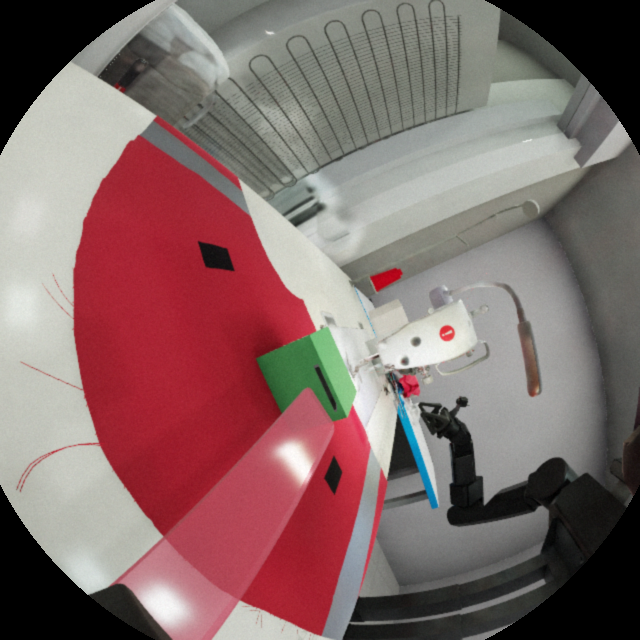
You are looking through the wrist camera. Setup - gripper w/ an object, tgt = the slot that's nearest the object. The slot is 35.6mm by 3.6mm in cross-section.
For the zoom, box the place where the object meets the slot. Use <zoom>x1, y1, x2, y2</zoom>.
<zoom>150, 310, 400, 560</zoom>
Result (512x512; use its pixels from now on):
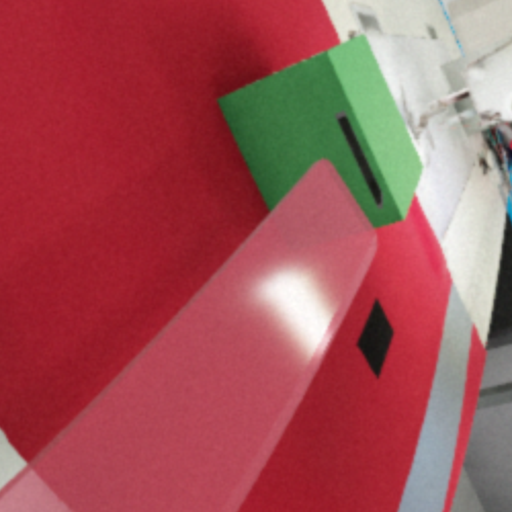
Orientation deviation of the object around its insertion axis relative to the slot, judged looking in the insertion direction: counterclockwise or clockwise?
counterclockwise
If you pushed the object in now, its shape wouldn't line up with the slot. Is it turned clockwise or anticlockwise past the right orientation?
It's turned anticlockwise past it.
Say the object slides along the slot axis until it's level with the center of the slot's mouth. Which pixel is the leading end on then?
[373, 168]
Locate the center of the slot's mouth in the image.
[361, 161]
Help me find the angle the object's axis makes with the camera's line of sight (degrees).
34.8 degrees
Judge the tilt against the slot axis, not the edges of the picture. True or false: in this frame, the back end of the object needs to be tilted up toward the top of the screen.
True
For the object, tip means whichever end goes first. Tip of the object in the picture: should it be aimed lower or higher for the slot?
lower
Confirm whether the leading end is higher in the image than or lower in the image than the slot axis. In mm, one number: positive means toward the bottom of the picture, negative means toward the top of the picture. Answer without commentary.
2
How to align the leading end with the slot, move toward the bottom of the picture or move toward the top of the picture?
up
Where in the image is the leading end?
[352, 201]
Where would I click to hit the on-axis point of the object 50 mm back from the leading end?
[286, 303]
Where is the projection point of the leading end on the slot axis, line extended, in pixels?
[339, 193]
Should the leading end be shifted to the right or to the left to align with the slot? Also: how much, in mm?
left, 4 mm
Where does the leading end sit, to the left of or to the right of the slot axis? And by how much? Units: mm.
right, 4 mm
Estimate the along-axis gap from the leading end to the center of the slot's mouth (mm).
28 mm
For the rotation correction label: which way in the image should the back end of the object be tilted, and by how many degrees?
Right, 2.1°
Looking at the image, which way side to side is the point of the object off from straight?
Right
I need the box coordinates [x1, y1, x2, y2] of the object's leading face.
[321, 157, 380, 241]
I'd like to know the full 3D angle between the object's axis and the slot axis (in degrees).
5.0 degrees
